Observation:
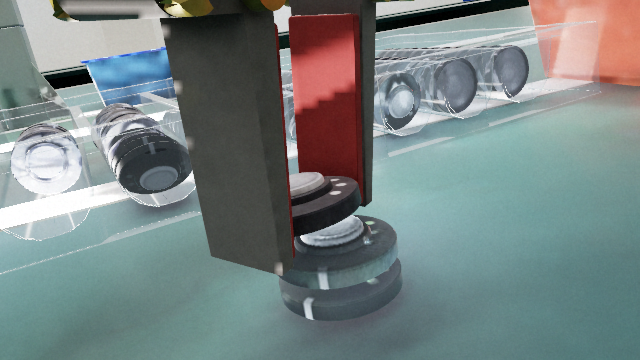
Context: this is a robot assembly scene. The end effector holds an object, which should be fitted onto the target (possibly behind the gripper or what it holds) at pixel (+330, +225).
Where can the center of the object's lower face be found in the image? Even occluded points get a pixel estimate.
(299, 213)
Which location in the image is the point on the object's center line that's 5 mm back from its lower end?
(295, 197)
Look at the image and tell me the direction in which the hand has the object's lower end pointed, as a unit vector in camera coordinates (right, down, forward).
[0.22, 0.94, 0.25]
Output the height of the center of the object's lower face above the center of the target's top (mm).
4.2
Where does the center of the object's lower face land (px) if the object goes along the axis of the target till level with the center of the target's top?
(302, 226)
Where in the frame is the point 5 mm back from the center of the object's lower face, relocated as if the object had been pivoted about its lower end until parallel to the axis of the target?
(296, 197)
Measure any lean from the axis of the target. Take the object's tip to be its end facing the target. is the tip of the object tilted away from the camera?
no
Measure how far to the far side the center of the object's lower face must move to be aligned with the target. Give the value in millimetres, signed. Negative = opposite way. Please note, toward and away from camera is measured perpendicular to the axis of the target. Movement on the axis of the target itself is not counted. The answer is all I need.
-2.4
